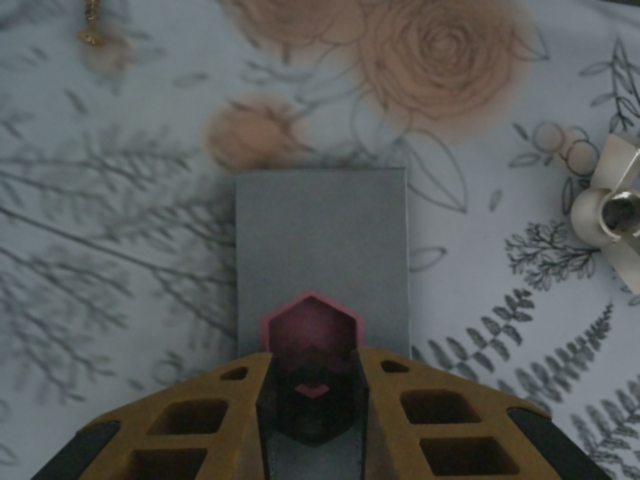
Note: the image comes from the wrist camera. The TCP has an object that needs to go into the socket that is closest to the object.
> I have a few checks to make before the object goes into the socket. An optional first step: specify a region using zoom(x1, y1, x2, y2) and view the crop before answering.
zoom(150, 210, 420, 480)
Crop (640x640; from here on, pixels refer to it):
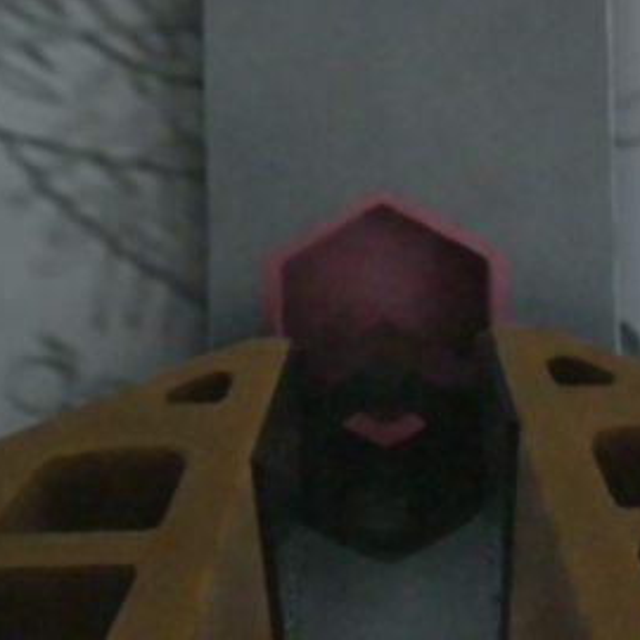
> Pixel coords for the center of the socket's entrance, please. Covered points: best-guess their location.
(384, 324)
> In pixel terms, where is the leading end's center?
(386, 412)
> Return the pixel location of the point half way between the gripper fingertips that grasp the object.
(385, 370)
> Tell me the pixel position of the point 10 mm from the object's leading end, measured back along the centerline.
(385, 463)
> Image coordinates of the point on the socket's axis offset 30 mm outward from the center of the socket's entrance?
(377, 429)
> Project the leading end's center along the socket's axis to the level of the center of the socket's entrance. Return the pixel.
(386, 408)
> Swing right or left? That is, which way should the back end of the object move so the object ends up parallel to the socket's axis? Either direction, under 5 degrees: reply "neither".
neither
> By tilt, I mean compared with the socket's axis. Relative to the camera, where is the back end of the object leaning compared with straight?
Away from the camera
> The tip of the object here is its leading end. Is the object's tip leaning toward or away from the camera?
It's leaning toward the camera.
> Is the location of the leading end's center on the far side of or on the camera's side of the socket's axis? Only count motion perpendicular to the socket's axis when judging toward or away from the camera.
far side
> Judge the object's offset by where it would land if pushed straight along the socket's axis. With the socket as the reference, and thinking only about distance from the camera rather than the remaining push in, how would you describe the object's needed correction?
Closer to the camera
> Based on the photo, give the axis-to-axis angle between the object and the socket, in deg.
7 degrees
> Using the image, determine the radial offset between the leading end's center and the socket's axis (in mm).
8 mm
